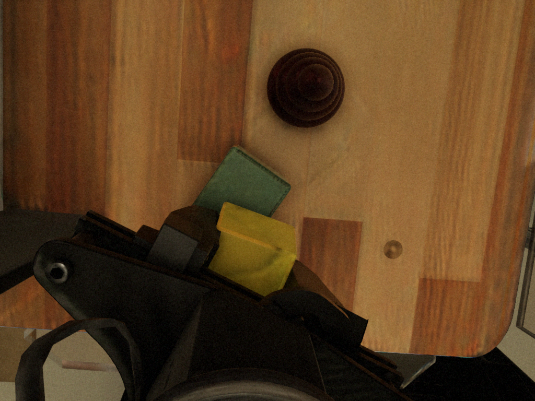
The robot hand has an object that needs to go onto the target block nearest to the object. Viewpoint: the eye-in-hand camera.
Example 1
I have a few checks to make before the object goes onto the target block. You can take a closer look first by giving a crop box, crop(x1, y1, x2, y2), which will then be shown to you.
crop(130, 100, 430, 400)
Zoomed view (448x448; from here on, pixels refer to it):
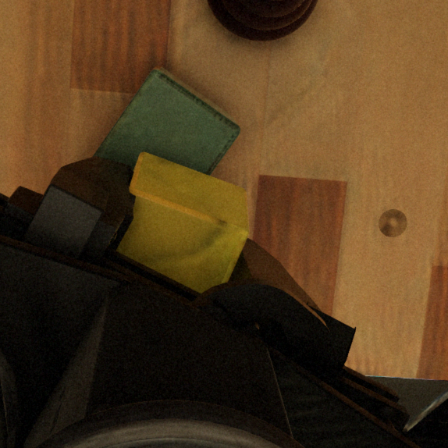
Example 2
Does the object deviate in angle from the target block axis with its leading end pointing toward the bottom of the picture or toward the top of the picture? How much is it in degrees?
up, 7.9°
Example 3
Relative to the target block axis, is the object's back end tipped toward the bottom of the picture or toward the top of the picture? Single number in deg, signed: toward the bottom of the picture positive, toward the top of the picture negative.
7.9
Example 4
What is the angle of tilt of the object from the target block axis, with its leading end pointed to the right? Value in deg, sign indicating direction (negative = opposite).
1.8
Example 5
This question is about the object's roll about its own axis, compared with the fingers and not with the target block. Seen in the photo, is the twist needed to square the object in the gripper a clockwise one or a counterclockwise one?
It's a clockwise twist.
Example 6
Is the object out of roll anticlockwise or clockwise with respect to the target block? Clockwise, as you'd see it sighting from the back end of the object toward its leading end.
anticlockwise
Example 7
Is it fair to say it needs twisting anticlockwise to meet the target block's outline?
No
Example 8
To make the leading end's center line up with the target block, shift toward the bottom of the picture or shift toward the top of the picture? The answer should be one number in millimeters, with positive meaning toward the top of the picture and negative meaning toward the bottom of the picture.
4.9
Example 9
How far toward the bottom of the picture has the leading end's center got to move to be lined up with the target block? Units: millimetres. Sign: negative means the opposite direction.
-4.9
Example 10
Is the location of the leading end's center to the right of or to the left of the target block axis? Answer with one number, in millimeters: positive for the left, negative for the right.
-11.1
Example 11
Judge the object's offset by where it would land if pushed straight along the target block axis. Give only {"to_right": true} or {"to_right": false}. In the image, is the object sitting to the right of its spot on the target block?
{"to_right": true}
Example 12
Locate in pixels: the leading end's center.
[174, 218]
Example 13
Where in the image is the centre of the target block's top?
[134, 190]
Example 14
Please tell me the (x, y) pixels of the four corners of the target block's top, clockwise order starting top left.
[153, 67], [243, 129], [116, 307], [27, 250]
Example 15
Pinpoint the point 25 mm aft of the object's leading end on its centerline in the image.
[170, 260]
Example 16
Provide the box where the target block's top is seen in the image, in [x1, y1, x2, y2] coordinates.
[27, 67, 243, 307]
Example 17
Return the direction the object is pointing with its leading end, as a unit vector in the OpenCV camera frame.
[0.00, -0.29, 0.96]
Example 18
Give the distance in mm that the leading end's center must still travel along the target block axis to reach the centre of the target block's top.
Can't tell exactly when looking along the axis: about 4 to 25 mm. A side view would settle it.
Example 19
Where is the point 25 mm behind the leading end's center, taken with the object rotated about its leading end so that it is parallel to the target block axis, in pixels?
[173, 246]
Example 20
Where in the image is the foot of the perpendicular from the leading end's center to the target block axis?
[131, 200]
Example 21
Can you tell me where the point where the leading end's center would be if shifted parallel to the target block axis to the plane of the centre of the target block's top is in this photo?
[175, 207]
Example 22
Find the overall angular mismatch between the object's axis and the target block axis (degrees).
8.1°
